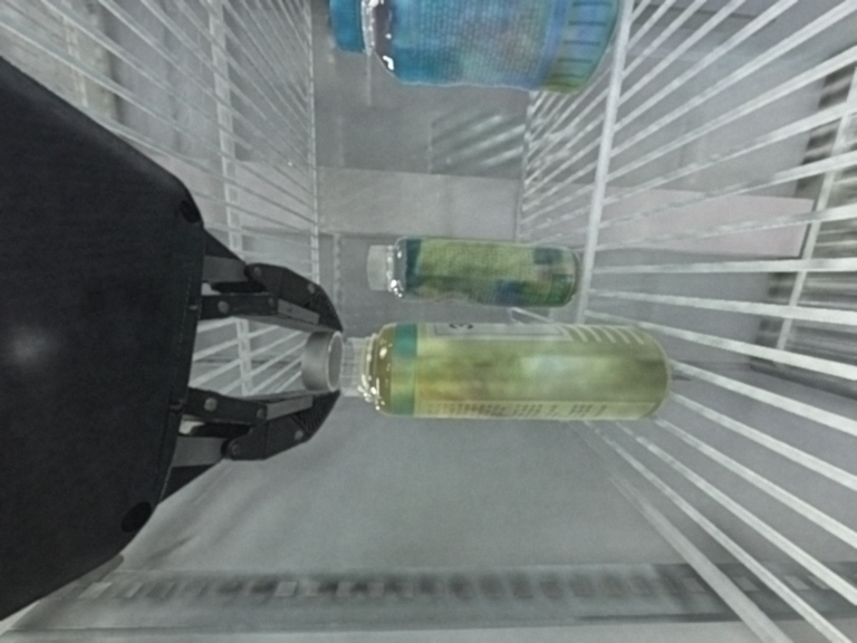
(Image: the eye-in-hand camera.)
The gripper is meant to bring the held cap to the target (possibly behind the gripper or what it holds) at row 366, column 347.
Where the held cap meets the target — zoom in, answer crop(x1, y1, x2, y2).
crop(270, 310, 390, 430)
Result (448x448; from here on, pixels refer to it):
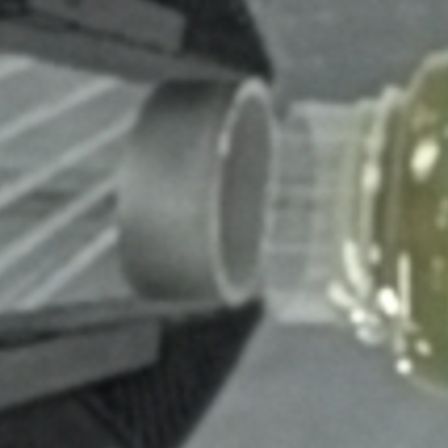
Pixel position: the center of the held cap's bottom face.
[248, 190]
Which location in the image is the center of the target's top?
[291, 208]
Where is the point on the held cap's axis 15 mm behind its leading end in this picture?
[162, 187]
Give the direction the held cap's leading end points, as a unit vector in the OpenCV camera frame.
[1.00, 0.04, 0.08]
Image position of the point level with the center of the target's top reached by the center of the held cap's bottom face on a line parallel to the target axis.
[320, 192]
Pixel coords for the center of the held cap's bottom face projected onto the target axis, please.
[209, 206]
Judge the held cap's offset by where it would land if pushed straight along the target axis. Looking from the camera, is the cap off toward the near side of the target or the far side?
Far side
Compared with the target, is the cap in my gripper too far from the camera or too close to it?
It's too far from the camera.
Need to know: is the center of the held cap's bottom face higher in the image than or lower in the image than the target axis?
higher
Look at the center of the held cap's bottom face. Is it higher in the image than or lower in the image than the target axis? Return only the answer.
higher
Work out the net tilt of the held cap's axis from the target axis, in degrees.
1°
